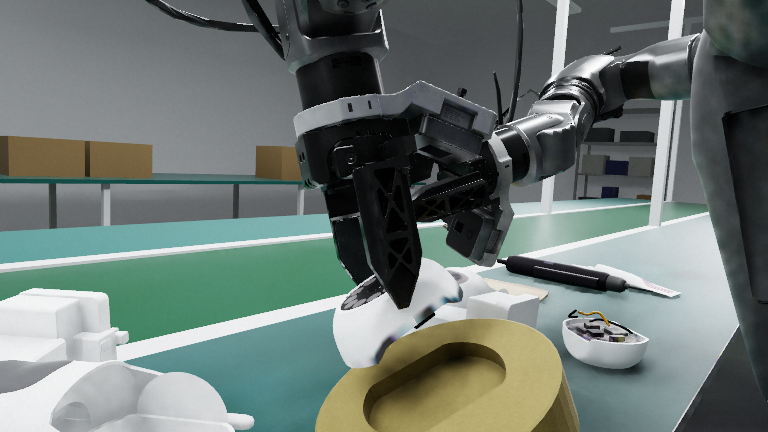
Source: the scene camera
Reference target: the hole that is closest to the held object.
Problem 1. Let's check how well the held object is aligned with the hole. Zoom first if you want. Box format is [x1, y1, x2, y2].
[280, 162, 550, 432]
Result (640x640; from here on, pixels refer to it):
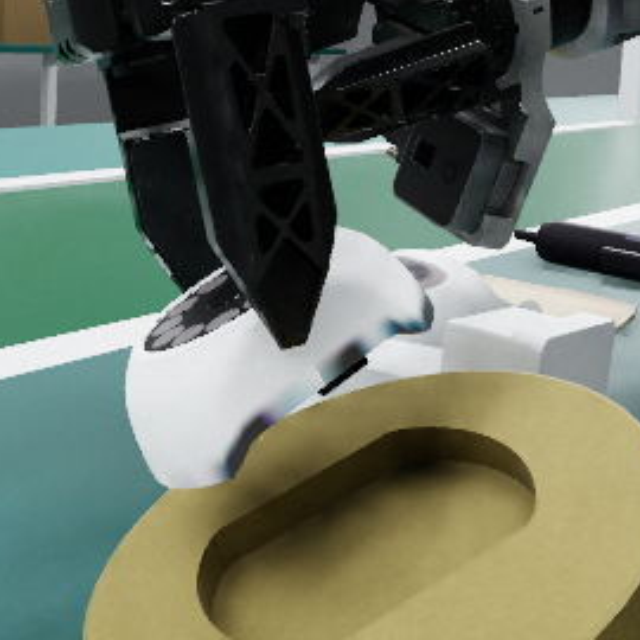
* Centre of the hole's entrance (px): [361, 527]
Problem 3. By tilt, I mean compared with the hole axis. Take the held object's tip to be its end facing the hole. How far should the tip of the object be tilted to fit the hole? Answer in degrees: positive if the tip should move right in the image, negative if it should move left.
-10°
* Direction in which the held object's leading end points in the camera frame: [0.51, 0.85, 0.12]
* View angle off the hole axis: 58°
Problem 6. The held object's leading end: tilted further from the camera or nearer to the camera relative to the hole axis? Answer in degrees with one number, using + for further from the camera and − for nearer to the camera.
-6
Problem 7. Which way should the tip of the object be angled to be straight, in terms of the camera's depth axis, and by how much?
Away from the camera, 6°
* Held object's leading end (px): [293, 385]
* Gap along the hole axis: 27 mm
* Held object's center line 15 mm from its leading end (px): [262, 336]
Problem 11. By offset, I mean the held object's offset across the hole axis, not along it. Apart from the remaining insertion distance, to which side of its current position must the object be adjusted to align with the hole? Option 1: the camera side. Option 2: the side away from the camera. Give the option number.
1
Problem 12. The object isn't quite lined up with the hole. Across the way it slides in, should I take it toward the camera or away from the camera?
toward
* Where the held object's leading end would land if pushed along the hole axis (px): [327, 476]
